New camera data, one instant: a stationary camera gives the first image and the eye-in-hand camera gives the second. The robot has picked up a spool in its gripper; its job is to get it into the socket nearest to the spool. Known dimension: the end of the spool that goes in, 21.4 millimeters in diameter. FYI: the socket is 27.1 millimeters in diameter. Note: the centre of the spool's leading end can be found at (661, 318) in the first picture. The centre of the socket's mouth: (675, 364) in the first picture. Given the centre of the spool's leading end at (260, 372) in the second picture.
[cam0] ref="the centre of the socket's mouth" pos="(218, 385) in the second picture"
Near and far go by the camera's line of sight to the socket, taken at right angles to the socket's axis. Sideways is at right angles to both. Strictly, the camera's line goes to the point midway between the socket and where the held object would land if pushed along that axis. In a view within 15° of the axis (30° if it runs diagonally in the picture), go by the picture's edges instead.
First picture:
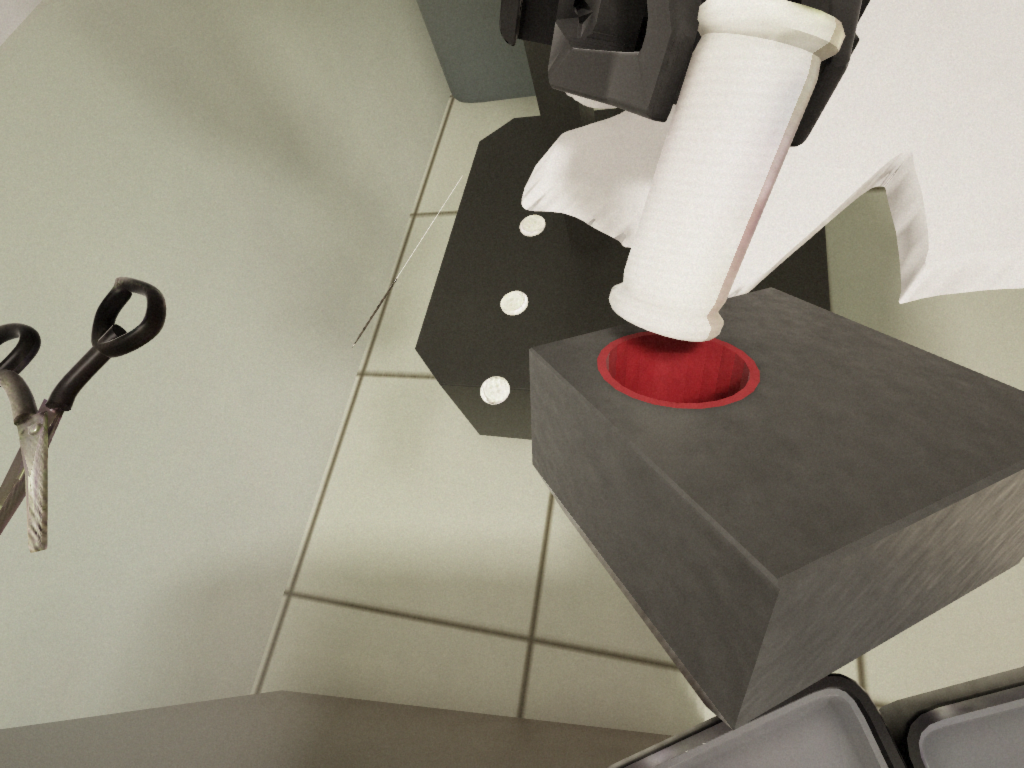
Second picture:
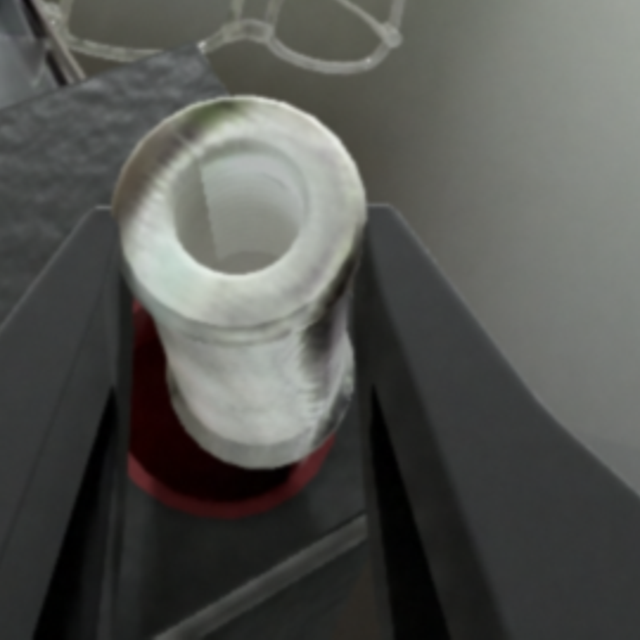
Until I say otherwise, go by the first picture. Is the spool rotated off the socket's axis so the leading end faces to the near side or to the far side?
near side
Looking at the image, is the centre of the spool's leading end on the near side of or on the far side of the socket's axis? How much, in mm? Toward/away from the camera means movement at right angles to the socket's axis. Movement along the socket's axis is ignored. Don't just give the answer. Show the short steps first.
The first picture: leading end at (661, 318), socket at (675, 364)
The second picture: leading end at (260, 372), socket at (218, 385)
Let g be the gap along the axis, d the offset away from the first picture's camera, and s the offset to the right in the first picture
s ≈ -3.7 mm
In the first picture it looks 8.4 mm out along the axis: 0.87 g + 0.49 d + 0.01 s = 8.4
In the second picture it looks 3.6 mm out along the axis: 0.38 g - 0.9 d - 0.23 s = 3.6
Solving: g = 9.2 mm, d = 0.8 mm
So: 0.8 mm to the far side
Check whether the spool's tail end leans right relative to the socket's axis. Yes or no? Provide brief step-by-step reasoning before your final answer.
Leading end at (661, 318)
30 mm back along its center line: (723, 153)
If it were straight, that would be at (680, 150)
The difference has a component of 44.1 px right
At about 6.38 px/mm, that's 44.1 / 6.38 = 6.9 mm
Its tail end leans asin(6.9 / 30) = 13° that way, so its leading end points left
So: yes
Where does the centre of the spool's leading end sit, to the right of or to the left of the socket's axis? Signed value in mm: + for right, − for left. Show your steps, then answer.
Leading end at (661, 318), socket at (675, 364)
Gap along the axis ≈ 9.2 mm
Pushed straight in, it lands at (657, 360)
Its miss has a component of 19.1 px left
Scale that way ≈ 5.22 px/mm
Offset = 19.1 / 5.22 = 3.7 mm
So: -3.7
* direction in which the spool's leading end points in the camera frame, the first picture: [-0.22, 0.87, 0.45]
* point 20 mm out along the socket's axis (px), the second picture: (250, 321)
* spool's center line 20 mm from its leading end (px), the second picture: (251, 319)
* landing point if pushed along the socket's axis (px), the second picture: (245, 399)
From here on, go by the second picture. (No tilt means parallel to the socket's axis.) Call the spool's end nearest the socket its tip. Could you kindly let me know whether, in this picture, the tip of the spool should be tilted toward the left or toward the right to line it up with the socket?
The tip should be tilted toward the left.
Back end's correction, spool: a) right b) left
a
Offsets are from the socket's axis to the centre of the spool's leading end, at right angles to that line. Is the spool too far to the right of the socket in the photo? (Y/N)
Y
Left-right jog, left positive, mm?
3.7 mm
